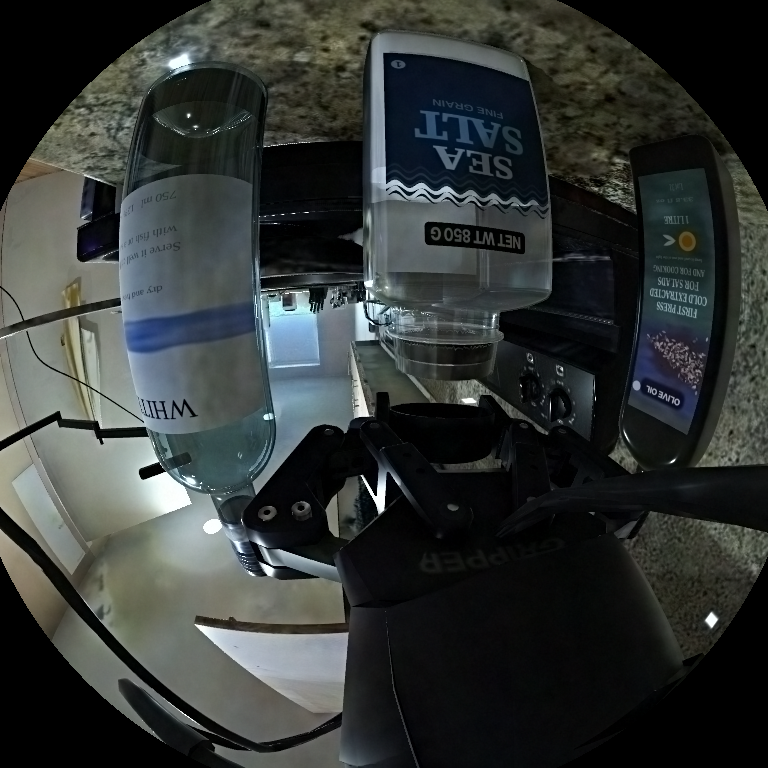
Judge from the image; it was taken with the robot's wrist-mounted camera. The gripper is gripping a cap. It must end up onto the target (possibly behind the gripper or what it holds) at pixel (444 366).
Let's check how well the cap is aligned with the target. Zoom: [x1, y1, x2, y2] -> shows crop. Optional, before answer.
[360, 320, 530, 490]
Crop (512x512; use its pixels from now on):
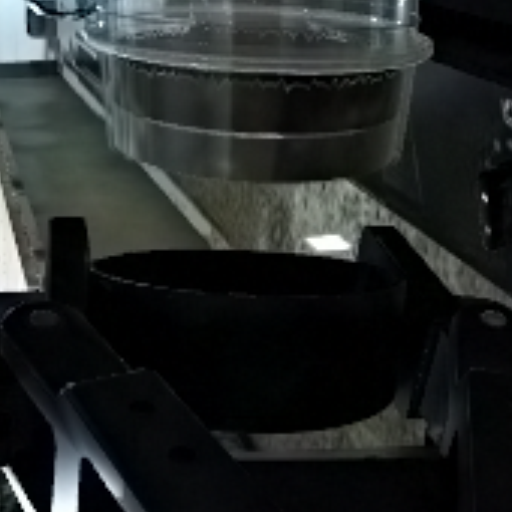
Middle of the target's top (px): [254, 139]
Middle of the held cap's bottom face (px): [245, 269]
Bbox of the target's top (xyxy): [106, 106, 400, 186]
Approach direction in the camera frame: [-0.01, -0.95, -0.32]
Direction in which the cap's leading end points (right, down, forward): [0.03, -1.00, -0.06]
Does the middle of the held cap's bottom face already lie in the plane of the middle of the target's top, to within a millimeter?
No
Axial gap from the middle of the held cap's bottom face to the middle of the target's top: 21.9 mm
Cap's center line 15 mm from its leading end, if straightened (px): [239, 346]
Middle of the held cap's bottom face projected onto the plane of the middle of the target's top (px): [252, 143]
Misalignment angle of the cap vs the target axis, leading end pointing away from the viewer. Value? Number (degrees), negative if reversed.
15
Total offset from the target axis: 2.5 mm
